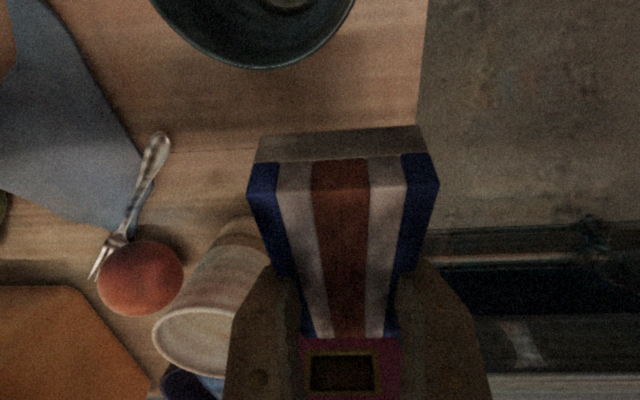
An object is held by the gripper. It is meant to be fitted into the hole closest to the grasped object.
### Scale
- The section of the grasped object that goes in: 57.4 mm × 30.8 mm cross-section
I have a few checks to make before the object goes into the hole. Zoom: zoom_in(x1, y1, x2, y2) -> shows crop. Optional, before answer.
zoom_in(180, 30, 550, 400)
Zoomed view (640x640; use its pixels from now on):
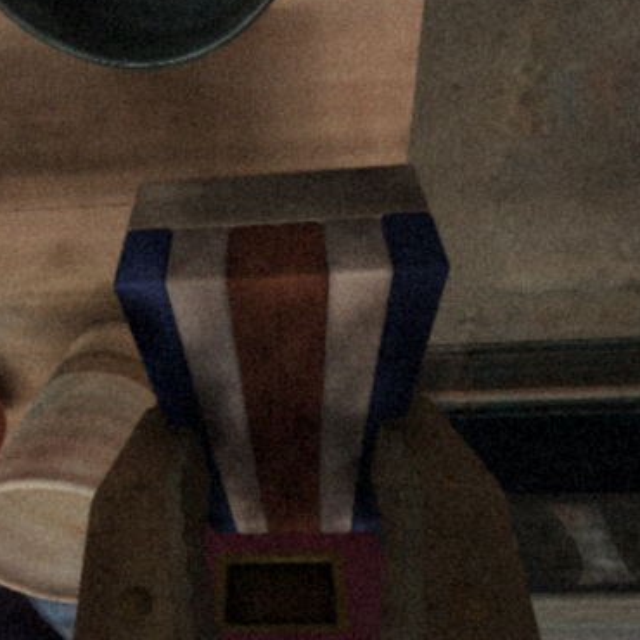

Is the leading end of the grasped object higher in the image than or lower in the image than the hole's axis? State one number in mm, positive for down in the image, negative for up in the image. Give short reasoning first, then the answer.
Leading end at (291, 489), hole at (279, 589)
Gap along the axis ≈ 128.9 mm
Pushed straight in, it lands at (299, 586)
Its miss has a component of 3.1 px up in the image
Scale that way ≈ 2.06 px/mm
Offset = 3.1 / 2.06 = 1.5 mm
So: -1.5

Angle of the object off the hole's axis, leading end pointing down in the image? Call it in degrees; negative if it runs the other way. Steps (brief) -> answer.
Leading end at (291, 489)
50 mm back along its center line: (287, 421)
If it were straight, that would be at (286, 420)
The difference has a component of 1.0 px down in the image
At about 3.06 px/mm, that's 1.0 / 3.06 = 0.3 mm
Its rear end leans asin(0.3 / 50) = 0° that way
So: 0

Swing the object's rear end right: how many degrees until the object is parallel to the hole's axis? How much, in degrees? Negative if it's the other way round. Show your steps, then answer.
Leading end at (291, 489)
50 mm back along its center line: (287, 421)
If it were straight, that would be at (286, 420)
The difference has a component of 1.0 px right
At about 3.41 px/mm, that's 1.0 / 3.41 = 0.3 mm
Its rear end leans asin(0.3 / 50) = 0° that way
So: 0

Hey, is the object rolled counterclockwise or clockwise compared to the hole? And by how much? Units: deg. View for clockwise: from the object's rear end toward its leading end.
0°

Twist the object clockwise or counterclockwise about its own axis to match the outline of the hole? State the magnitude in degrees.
0°
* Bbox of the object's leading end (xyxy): [211, 447, 378, 535]
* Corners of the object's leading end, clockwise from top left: (215, 451), (365, 447), (378, 532), (211, 535)
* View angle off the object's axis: 22°
